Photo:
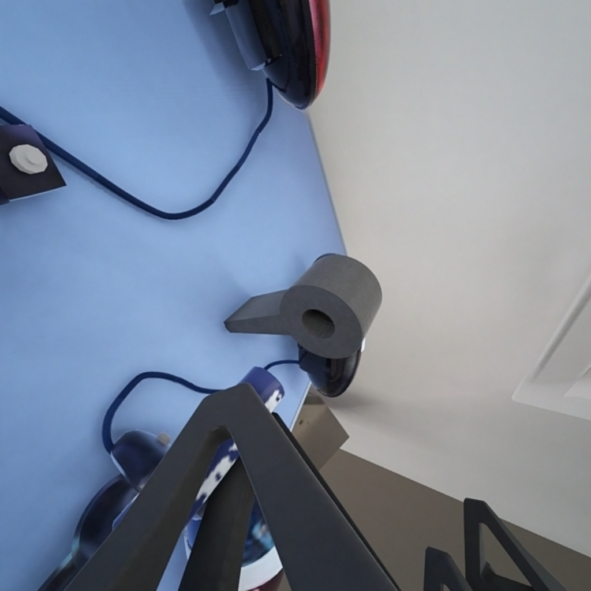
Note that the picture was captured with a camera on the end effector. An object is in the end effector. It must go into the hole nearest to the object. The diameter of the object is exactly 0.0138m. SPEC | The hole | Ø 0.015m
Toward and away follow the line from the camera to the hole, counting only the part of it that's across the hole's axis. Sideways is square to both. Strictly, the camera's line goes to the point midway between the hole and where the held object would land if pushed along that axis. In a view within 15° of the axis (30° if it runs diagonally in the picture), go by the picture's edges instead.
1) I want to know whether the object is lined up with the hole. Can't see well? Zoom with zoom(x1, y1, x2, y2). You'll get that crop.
zoom(210, 250, 380, 420)
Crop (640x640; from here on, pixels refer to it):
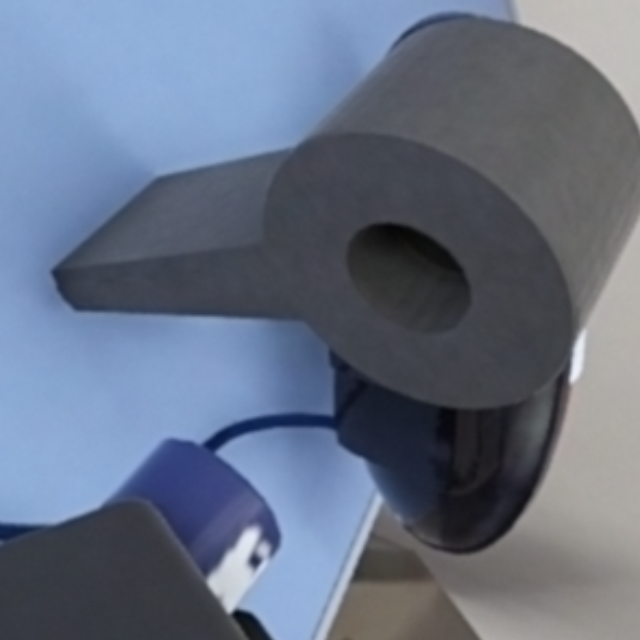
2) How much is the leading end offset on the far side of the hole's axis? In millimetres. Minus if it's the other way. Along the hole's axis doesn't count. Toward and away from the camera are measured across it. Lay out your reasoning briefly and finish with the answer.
Leading end at (228, 482), hole at (407, 279)
Gap along the axis ≈ 32.2 mm
Pushed straight in, it lands at (391, 266)
Its miss has a component of 1.4 px toward the camera
Scale that way ≈ 6.15 px/mm
Offset = 1.4 / 6.15 = 0.2 mm
Answer: -0.2
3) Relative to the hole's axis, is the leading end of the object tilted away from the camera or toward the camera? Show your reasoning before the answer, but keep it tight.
If it were straight, the object would be seen about 62° from end-on
It's seen about 71° from end-on
Its back end leans 71 - 62 = 9° away from the camera, so its leading end points toward the camera
Answer: toward
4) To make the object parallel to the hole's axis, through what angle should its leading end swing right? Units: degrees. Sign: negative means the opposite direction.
-2
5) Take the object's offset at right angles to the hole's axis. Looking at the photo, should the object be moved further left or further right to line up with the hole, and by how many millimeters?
Further right, 2.2 mm
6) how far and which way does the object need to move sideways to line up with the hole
2.2 mm right
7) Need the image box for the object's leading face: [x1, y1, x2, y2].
[168, 425, 291, 537]
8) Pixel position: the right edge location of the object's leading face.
(289, 535)
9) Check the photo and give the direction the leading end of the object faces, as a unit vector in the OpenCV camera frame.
[0.57, -0.59, 0.57]
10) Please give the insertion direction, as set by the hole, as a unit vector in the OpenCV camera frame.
[0.49, -0.53, 0.69]
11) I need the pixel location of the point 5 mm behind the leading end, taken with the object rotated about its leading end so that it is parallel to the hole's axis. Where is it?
(195, 525)
